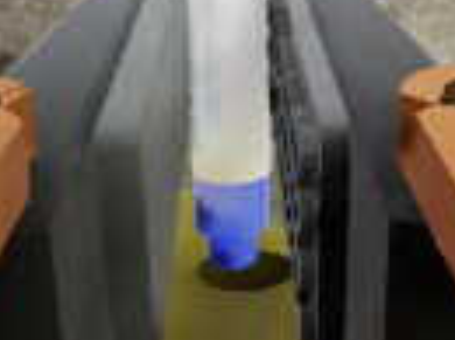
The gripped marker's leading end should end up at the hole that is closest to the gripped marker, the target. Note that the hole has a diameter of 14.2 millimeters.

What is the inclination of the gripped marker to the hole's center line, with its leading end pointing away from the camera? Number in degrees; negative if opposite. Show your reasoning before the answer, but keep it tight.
If it were straight, the gripped marker would be seen about 66° from end-on
It's seen about 66° from end-on
Its back end leans 66 - 66 = 0°
Final answer: 0

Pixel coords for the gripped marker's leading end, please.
(233, 259)

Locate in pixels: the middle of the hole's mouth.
(245, 269)

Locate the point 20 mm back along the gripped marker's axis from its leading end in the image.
(230, 124)

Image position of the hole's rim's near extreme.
(246, 291)

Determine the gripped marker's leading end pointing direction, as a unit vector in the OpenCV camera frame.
[0.02, 0.98, 0.20]

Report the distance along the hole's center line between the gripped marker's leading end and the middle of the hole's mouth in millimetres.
1.5 mm

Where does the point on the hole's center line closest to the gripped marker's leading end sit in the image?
(244, 259)

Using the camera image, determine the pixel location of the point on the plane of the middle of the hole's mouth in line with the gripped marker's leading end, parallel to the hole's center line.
(233, 269)

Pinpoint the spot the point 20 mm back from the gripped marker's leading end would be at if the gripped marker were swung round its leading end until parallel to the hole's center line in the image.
(229, 124)

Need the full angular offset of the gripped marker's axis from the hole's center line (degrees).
0
